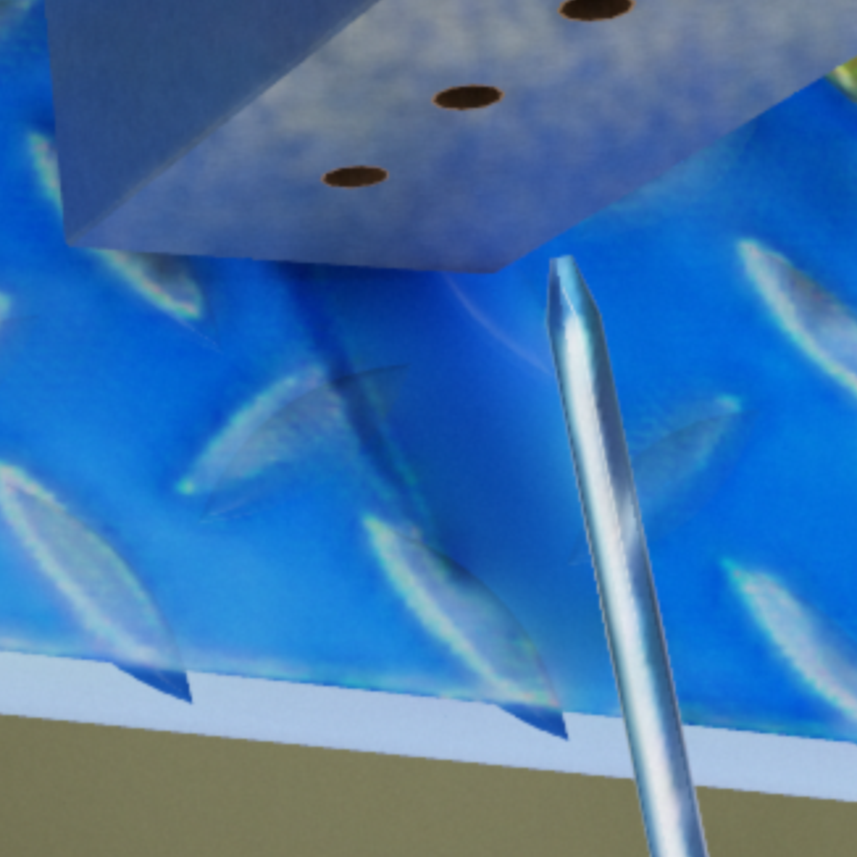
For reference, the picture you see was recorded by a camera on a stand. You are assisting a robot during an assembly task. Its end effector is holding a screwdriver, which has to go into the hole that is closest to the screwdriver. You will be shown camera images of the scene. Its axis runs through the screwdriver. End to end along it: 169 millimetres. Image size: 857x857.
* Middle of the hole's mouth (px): [468, 97]
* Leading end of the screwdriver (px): [561, 257]
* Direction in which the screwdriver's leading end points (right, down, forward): [-0.20, -0.98, 0.08]
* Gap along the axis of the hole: 18.2 mm
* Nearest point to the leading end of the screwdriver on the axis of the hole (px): [489, 263]
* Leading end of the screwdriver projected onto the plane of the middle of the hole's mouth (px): [538, 92]

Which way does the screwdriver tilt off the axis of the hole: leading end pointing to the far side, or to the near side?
Near side

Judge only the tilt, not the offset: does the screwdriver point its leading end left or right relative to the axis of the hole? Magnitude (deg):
4 deg left
